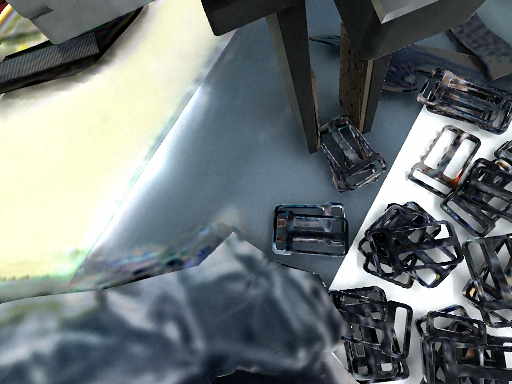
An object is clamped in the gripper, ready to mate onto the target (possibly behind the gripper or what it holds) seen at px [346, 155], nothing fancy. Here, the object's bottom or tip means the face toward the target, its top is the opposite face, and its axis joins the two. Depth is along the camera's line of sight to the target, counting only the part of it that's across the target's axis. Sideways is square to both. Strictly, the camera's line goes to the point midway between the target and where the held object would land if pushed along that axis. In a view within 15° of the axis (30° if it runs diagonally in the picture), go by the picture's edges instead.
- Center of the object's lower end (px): (347, 151)
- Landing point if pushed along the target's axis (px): (345, 155)

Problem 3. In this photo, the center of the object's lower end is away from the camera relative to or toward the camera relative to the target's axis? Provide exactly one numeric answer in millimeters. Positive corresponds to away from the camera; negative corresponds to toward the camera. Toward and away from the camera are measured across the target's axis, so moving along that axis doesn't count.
-0.4

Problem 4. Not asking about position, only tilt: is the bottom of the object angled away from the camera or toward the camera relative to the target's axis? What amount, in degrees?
Away, 4°
